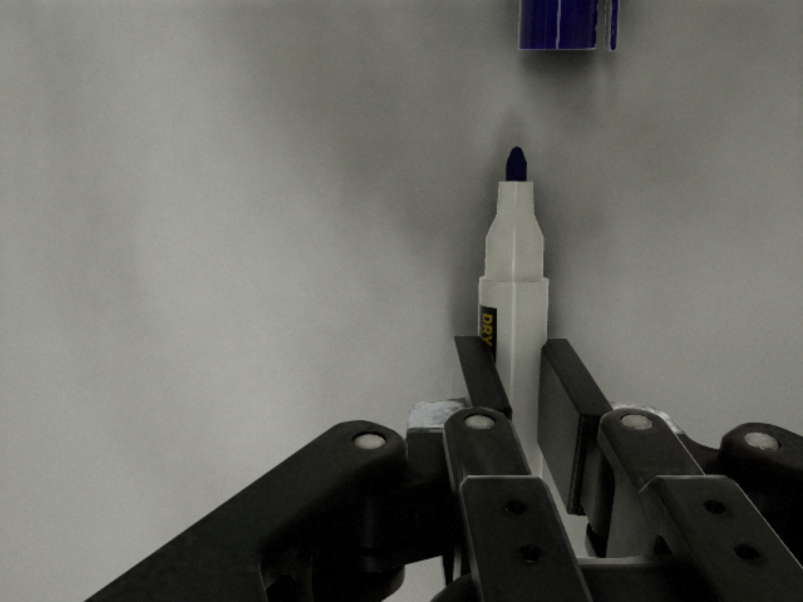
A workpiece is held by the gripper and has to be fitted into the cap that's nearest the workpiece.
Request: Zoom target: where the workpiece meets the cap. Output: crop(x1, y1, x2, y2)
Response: crop(340, 0, 620, 280)
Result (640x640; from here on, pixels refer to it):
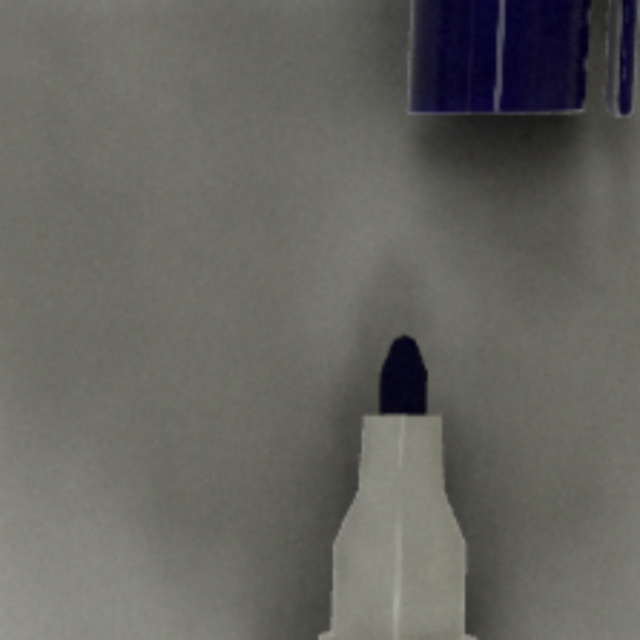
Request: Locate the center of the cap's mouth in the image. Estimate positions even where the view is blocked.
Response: [494, 113]
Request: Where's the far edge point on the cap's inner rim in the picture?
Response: [493, 113]
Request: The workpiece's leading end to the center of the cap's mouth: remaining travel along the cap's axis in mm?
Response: 19.5 mm
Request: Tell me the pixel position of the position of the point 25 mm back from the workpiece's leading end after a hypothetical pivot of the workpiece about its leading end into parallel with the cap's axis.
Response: [395, 592]
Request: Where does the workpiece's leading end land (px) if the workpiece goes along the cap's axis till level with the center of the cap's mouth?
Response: [412, 114]
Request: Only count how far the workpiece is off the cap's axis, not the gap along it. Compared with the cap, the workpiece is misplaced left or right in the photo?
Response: Left
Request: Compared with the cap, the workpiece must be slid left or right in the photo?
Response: Right
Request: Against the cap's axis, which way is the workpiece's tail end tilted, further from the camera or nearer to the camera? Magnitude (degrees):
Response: nearer, 10°
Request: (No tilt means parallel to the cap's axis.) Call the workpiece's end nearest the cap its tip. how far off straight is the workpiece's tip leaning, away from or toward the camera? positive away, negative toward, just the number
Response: +10°
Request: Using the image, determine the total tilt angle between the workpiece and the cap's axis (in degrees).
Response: 10°
